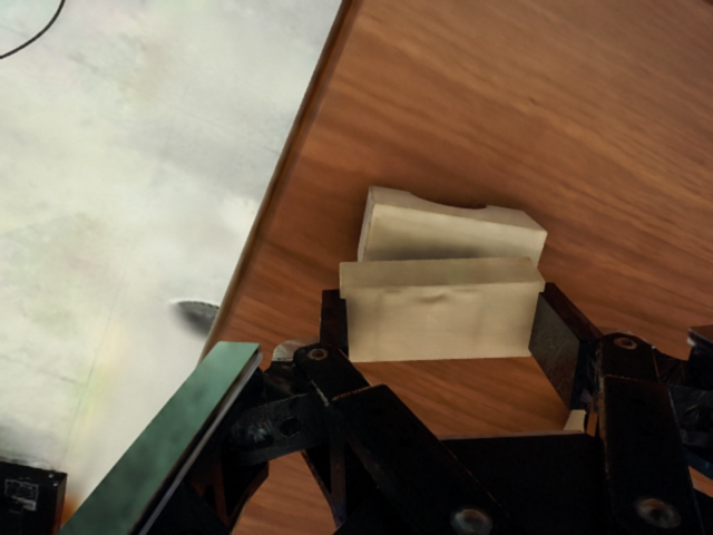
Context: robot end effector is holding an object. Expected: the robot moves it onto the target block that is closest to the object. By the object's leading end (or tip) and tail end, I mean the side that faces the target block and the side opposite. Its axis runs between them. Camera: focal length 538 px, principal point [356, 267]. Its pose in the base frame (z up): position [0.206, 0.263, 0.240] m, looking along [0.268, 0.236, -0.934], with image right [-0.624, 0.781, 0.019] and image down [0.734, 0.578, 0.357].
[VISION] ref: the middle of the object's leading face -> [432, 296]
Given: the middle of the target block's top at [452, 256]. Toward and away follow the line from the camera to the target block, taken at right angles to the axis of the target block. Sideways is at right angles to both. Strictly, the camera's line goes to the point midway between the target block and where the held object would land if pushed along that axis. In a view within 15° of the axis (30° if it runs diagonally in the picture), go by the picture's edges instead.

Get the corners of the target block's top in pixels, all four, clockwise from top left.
[372, 201], [549, 230], [526, 306], [357, 280]

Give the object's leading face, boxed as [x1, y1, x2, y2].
[339, 255, 530, 333]

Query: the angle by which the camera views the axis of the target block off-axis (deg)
23 deg

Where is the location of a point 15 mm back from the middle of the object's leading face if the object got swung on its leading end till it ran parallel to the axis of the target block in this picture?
[440, 316]

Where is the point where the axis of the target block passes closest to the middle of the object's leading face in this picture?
[460, 271]

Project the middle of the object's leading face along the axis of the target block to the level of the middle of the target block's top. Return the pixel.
[426, 279]

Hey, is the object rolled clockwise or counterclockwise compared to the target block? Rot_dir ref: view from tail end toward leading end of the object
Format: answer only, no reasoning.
Counterclockwise

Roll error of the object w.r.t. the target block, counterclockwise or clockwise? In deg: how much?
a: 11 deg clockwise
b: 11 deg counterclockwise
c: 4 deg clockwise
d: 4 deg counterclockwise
b

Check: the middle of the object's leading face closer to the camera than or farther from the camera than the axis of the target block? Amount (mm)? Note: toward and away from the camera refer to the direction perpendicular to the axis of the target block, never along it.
Farther, 4.0 mm

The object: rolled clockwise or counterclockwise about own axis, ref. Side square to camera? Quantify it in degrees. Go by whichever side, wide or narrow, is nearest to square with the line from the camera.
Clockwise, 16 deg

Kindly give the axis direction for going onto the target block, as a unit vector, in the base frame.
[0.00, 0.00, -1.00]

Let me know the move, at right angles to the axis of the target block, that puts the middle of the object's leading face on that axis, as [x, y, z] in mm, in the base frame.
[-12.1, 1.4, 0.0]

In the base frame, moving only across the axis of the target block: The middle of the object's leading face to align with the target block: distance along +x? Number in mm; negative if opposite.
-12.1

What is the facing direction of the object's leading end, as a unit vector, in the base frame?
[-0.13, -0.12, -0.98]

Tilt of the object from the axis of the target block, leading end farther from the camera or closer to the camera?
Closer

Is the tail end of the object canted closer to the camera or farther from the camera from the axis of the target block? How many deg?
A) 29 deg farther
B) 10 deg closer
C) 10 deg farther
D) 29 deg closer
C
